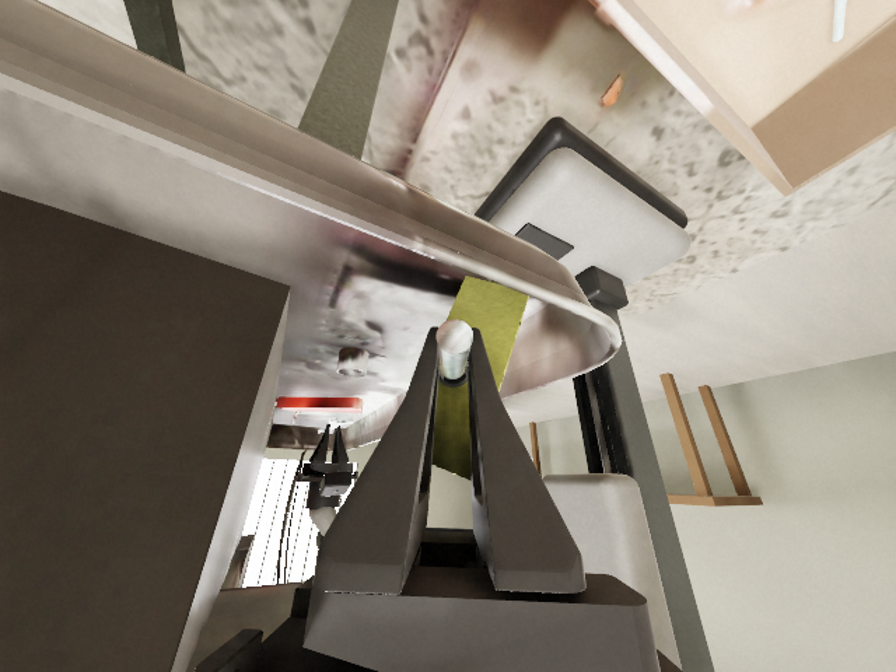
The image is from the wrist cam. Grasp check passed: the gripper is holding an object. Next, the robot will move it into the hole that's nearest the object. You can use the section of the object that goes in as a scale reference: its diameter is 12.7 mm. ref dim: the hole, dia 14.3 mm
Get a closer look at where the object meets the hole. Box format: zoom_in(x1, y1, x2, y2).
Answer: zoom_in(390, 300, 530, 440)
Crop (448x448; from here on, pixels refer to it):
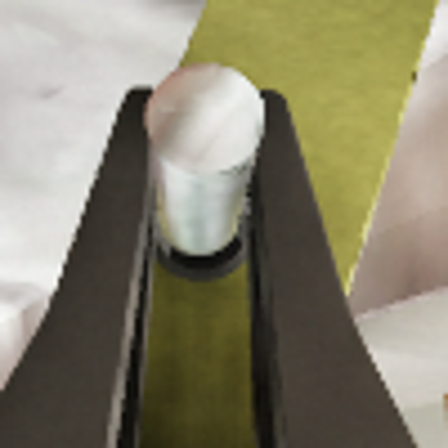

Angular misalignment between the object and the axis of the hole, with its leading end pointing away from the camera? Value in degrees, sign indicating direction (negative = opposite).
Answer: 4.5

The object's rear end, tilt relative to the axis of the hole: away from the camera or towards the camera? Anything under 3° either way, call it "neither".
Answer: towards

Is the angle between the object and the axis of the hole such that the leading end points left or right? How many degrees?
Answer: 3.8° left

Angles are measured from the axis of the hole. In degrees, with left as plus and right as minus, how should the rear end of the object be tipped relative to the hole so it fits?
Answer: +3.8°

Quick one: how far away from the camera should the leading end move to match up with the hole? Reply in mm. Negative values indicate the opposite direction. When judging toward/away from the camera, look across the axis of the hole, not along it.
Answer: -0.1

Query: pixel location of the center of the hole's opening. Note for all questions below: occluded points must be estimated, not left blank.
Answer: x=201, y=225

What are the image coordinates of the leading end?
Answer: x=198, y=218

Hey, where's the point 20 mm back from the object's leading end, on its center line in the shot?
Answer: x=201, y=175

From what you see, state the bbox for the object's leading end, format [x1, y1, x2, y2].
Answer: [160, 181, 237, 256]

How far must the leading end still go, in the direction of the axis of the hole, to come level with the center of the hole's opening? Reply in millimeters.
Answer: 3.2 mm

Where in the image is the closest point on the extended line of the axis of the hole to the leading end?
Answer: x=200, y=218

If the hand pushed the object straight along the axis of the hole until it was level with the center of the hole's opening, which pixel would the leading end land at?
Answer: x=200, y=225

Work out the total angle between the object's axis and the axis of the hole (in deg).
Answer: 5.8
